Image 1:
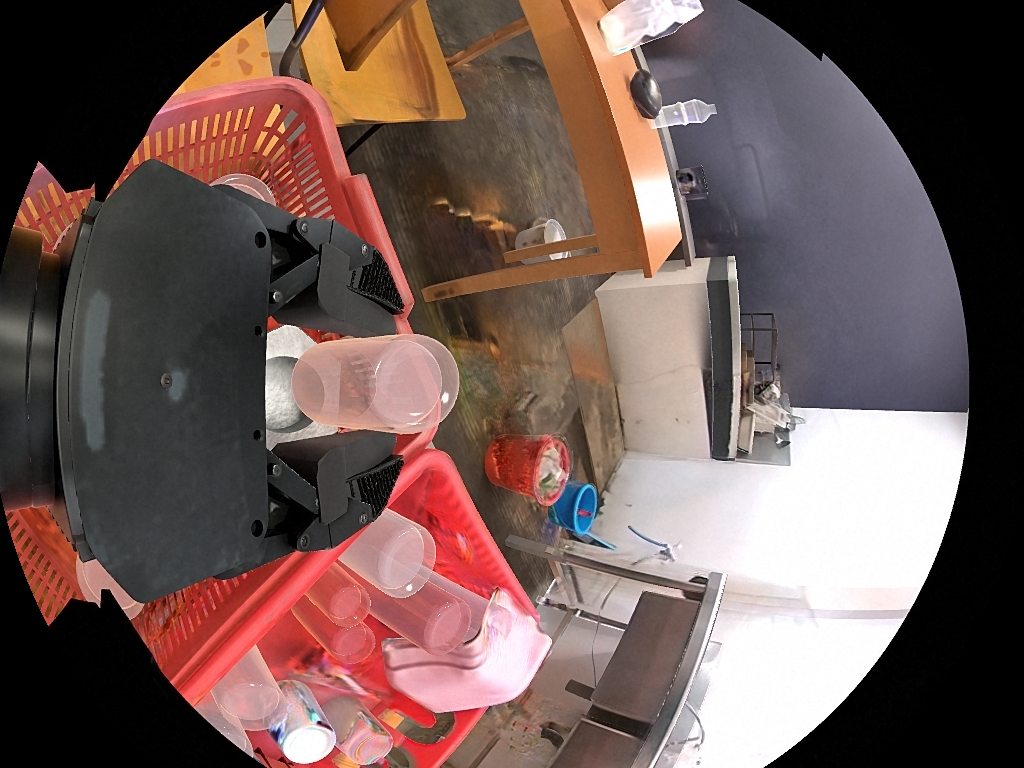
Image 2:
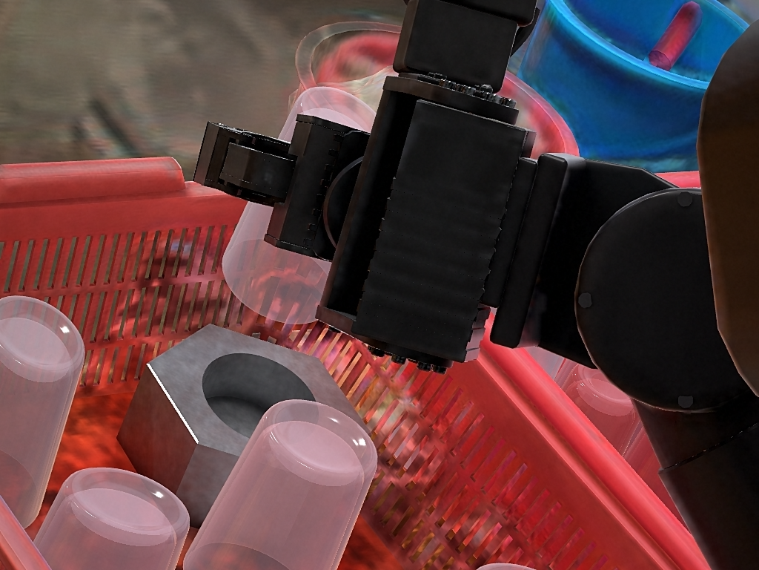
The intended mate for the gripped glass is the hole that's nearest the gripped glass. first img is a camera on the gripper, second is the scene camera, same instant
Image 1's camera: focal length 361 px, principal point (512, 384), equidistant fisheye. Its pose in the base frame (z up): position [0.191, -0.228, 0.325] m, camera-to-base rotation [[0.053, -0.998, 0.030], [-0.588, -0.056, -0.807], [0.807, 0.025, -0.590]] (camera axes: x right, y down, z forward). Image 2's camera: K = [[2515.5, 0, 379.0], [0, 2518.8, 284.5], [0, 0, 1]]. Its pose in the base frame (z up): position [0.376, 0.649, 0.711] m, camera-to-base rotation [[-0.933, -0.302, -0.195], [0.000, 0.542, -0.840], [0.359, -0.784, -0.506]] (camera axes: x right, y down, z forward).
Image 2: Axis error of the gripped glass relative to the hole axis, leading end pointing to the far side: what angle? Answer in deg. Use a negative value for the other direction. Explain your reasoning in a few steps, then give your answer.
Leading end at (277, 281)
50 mm back along its center line: (314, 196)
If it were straight, that would be at (315, 195)
The difference has a component of 1.8 px to the near side
At about 1.07 px/mm, that's 1.8 / 1.07 = 1.7 mm
Its tail end leans asin(1.7 / 50) = 2° that way, so its leading end points to the far side
Answer: +2
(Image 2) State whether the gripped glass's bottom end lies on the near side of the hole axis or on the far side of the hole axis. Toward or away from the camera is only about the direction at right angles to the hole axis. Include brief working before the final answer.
Image 2: leading end at (277, 281), hole at (260, 398)
Image 1: leading end at (336, 383), hole at (285, 394)
Let g be the gap along the axis, d the offset away from image 2's camera, and s the offset to the right in image 2
s ≈ -14.5 mm
In image 2 it looks 52.9 mm out along the axis: 0.83 g + 0.56 d = 52.9
In image 1 it looks 33.4 mm out along the axis: 0.31 g + 0.95 d - 0.07 s = 33.4
Solving: g = 52.2 mm, d = 17.0 mm
Answer: Far side
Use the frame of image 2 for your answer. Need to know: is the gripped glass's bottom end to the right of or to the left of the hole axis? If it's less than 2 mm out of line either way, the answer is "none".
Left
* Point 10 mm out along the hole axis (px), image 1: (289, 395)
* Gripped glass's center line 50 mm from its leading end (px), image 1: (373, 384)
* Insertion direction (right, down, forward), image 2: [-0.36, 0.78, 0.51]
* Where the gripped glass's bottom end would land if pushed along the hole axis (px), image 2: (240, 367)
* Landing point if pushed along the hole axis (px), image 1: (308, 381)
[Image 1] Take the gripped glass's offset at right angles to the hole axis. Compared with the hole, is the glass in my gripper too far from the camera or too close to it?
It's too far from the camera.
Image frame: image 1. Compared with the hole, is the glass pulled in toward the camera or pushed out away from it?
Pushed out
